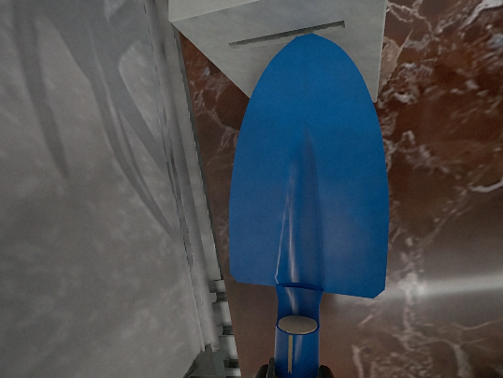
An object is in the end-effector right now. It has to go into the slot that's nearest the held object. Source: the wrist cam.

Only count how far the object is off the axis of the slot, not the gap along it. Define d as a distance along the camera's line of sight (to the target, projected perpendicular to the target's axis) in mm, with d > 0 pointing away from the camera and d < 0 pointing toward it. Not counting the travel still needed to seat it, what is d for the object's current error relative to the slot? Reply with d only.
-3.9
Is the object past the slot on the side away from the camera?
No
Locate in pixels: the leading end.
(304, 35)
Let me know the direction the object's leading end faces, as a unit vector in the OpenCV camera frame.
[0.02, -1.00, -0.05]
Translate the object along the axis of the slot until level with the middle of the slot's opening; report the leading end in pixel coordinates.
(304, 31)
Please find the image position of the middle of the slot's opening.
(283, 37)
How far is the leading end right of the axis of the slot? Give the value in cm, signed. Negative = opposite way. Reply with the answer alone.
0.78
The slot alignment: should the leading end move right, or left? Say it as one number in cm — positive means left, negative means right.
0.78
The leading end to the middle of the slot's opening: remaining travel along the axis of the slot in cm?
0.16 cm
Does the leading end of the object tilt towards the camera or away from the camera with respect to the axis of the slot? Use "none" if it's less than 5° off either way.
none
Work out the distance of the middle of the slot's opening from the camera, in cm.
11.3 cm
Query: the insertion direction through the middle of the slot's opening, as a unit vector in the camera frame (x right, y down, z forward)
[0.04, -1.00, -0.08]
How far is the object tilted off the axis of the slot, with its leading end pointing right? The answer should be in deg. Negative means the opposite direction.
-1
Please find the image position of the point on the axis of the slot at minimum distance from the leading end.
(283, 42)
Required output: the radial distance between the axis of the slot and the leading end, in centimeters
0.87
